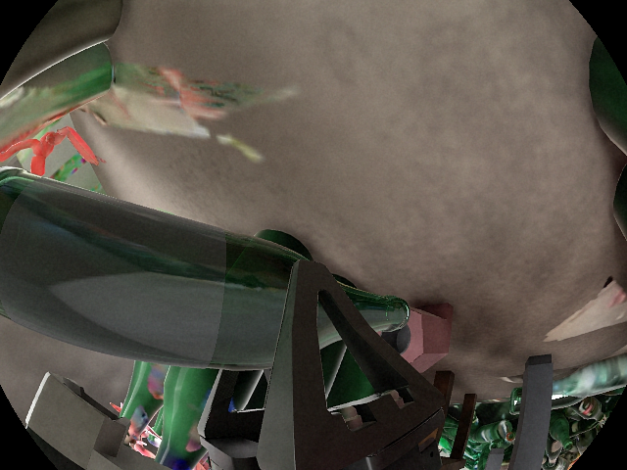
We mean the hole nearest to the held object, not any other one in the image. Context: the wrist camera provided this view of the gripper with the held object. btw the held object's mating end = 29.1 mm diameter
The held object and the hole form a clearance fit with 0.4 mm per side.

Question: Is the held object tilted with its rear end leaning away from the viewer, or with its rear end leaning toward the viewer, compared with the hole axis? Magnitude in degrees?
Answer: toward, 4 degrees
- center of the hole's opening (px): (394, 338)
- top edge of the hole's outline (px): (398, 320)
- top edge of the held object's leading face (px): (399, 297)
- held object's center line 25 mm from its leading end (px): (379, 313)
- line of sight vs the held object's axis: 34 degrees
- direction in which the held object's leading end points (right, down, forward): [0.80, 0.24, 0.55]
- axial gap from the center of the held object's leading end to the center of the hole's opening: 4 mm
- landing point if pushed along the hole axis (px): (400, 314)
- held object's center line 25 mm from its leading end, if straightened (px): (378, 308)
